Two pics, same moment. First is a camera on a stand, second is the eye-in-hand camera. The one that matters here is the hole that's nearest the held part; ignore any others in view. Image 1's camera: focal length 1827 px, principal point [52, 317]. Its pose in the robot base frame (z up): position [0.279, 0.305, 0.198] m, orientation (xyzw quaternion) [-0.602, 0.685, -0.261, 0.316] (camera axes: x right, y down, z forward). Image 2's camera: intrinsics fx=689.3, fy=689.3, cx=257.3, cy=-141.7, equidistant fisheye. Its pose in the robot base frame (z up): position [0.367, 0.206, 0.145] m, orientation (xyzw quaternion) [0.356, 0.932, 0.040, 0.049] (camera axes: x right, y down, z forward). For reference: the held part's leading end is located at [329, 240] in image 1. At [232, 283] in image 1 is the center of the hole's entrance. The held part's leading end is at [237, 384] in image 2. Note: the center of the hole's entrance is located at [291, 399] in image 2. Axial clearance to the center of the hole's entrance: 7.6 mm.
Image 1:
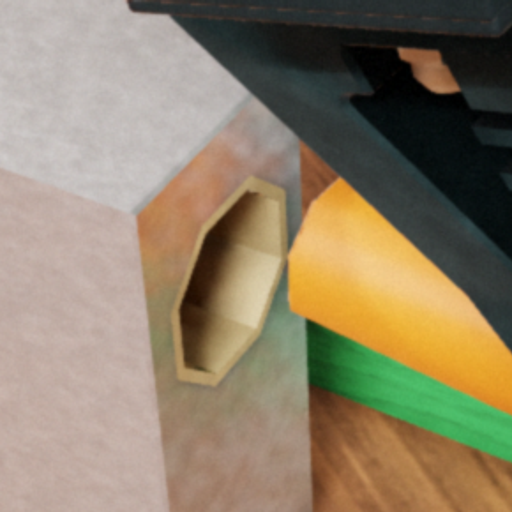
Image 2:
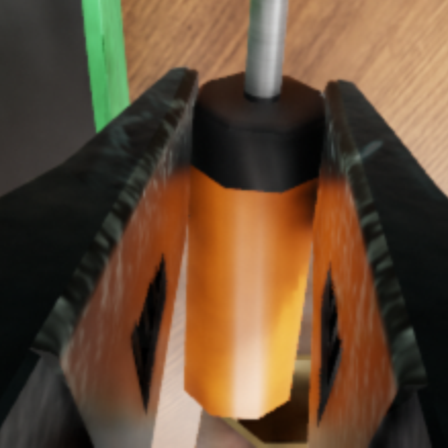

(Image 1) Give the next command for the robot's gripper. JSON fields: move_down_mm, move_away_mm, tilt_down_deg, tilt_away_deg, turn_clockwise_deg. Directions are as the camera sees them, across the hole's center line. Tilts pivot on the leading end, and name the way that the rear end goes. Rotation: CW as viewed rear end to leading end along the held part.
{"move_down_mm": 8.4, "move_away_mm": -4.7, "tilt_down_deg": -5, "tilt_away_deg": 3, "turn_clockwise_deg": 0}
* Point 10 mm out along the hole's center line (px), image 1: [307, 310]
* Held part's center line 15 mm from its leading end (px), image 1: [440, 289]
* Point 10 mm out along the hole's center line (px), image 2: [291, 367]
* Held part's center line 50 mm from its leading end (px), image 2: [257, 157]
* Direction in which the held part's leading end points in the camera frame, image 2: [-0.07, 0.99, 0.09]
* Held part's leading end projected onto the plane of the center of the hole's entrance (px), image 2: [239, 408]
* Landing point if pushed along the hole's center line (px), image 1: [272, 221]
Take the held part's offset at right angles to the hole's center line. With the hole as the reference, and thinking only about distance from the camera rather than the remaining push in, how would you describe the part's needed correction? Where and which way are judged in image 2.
Further from the camera
